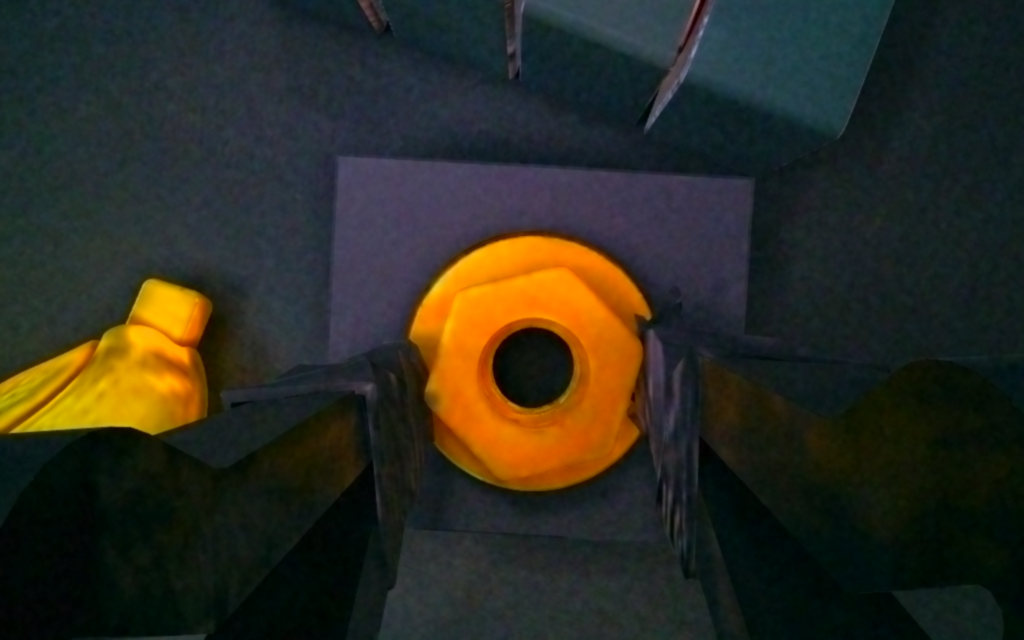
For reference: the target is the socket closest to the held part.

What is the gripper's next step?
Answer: It's lined up and straight, so push it straight in.

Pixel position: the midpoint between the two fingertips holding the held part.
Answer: (529, 374)

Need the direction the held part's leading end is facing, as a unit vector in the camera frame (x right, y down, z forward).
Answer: [0.02, -0.05, 1.00]

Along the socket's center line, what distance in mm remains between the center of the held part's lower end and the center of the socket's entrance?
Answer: Hard to tell from nearly end-on: roughly 0 to 10 mm. A look from the side would help.

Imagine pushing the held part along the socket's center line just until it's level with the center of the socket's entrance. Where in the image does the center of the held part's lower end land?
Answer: (532, 360)

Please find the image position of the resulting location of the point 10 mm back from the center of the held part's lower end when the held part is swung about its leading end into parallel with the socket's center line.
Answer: (534, 370)
